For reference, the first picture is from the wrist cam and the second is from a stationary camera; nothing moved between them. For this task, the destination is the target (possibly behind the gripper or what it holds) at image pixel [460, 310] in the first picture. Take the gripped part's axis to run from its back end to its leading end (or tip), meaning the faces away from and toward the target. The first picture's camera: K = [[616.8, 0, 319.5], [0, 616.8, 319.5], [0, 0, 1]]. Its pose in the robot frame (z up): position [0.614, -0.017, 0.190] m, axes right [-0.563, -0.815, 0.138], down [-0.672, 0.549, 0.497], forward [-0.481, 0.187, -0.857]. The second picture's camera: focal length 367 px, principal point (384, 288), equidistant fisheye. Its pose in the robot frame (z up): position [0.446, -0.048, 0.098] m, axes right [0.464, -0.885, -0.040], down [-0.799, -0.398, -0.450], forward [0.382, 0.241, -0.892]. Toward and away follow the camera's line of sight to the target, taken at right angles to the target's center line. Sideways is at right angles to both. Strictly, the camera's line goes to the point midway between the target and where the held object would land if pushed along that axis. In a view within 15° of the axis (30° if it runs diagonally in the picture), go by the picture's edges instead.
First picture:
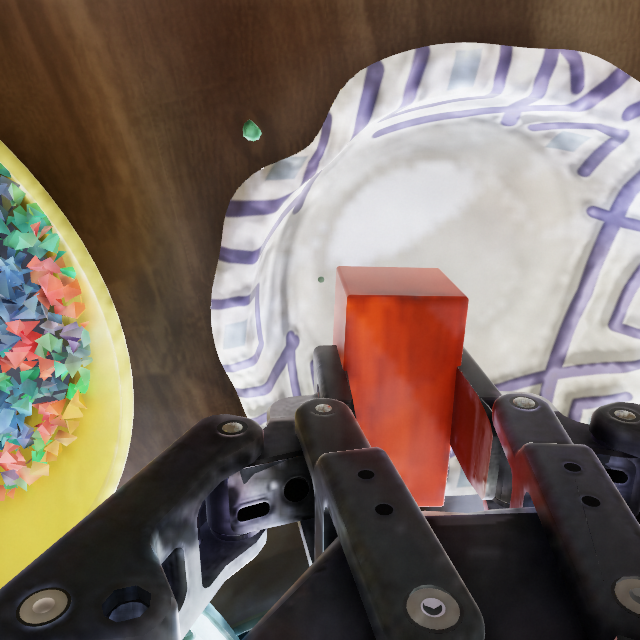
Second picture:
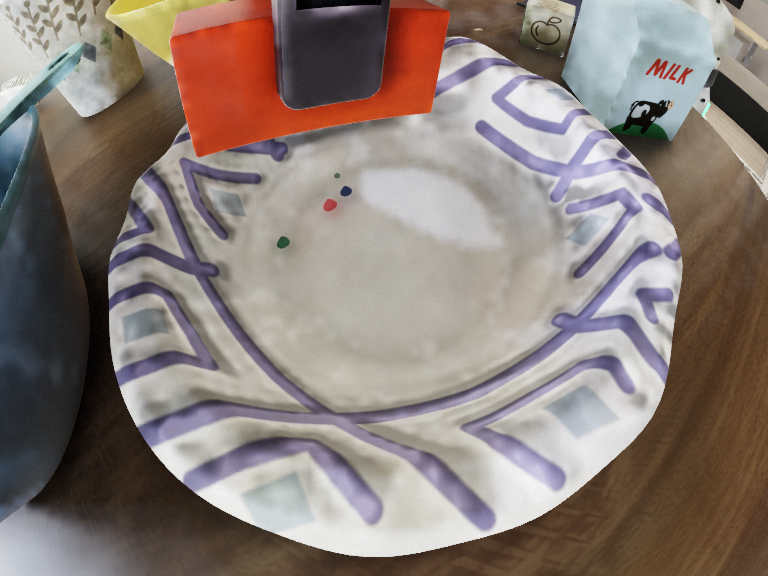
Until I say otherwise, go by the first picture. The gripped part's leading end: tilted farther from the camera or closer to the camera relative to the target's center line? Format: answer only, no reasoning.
Farther

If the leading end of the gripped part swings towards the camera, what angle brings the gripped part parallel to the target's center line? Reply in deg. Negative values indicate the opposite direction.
+11
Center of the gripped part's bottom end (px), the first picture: (380, 364)
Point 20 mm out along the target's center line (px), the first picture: (484, 346)
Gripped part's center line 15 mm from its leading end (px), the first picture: (390, 386)
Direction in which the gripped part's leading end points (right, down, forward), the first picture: [-0.07, -0.33, 0.94]
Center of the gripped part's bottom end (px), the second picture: (306, 104)
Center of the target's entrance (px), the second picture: (392, 167)
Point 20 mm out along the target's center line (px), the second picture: (390, 98)
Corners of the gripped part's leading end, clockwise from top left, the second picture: (193, 107), (385, 73), (432, 114), (196, 160)
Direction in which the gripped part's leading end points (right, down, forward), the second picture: [-0.09, 0.57, 0.82]
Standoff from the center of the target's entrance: 8.4 mm
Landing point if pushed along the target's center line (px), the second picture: (312, 128)
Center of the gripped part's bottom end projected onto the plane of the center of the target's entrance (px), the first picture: (374, 348)
